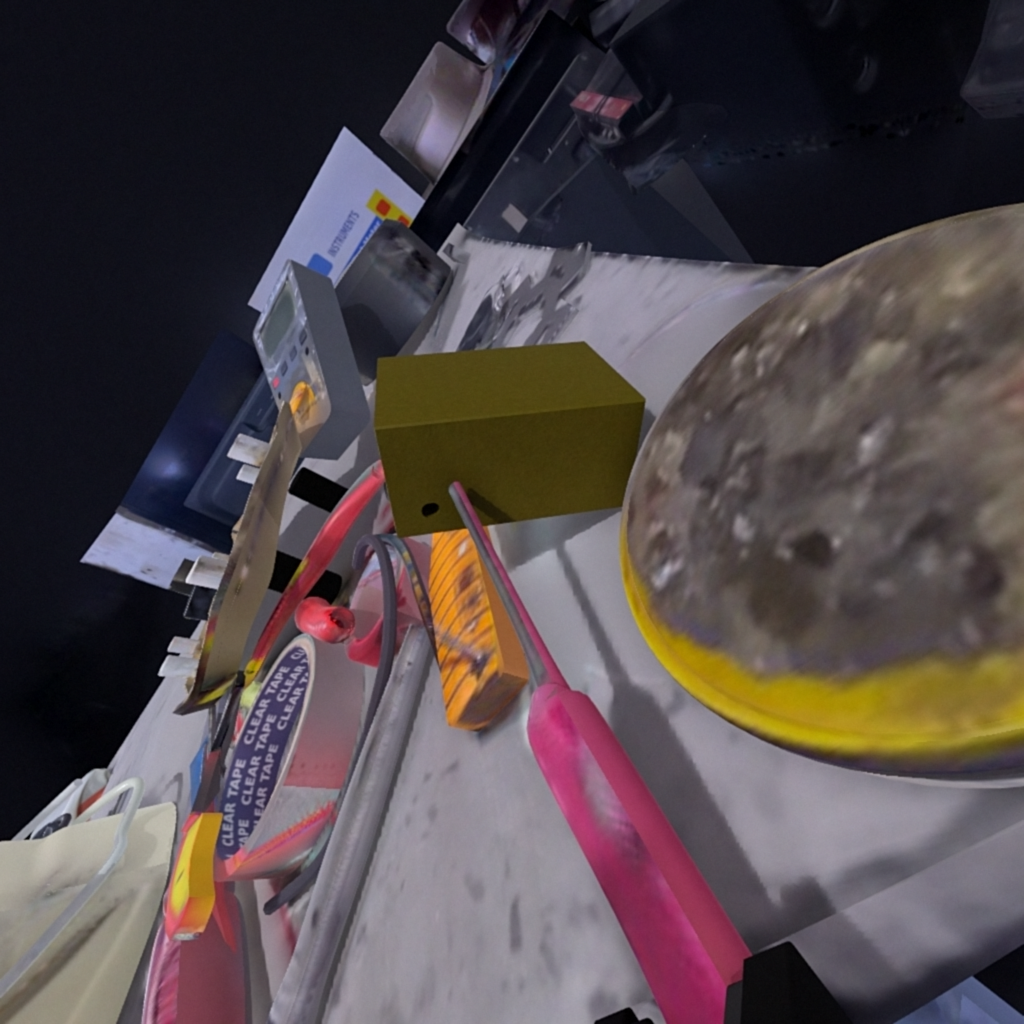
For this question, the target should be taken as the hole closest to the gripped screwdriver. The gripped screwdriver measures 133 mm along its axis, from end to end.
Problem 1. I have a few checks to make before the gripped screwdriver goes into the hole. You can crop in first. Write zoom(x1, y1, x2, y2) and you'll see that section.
zoom(360, 410, 540, 590)
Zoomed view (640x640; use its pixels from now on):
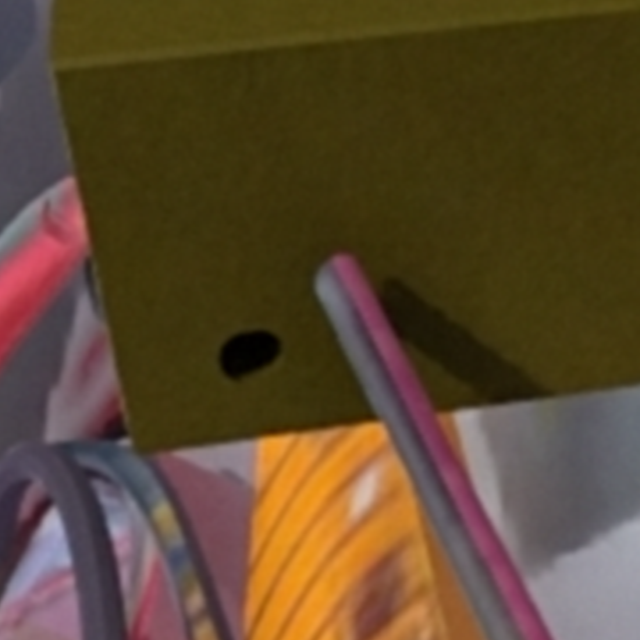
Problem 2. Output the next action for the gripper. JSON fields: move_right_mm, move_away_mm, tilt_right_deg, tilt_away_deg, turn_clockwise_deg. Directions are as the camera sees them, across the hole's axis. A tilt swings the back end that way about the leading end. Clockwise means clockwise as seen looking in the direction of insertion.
{"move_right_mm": -7.1, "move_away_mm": 7.5, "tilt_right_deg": -14, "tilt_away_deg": -13, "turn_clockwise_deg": 0}
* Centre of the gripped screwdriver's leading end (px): (335, 274)
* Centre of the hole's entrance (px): (251, 356)
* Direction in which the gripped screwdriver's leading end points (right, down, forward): [-0.43, -0.69, 0.57]
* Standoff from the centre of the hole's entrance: 1.7 mm
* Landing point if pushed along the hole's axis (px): (332, 261)
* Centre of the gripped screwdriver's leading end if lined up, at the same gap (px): (253, 369)
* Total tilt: 19°
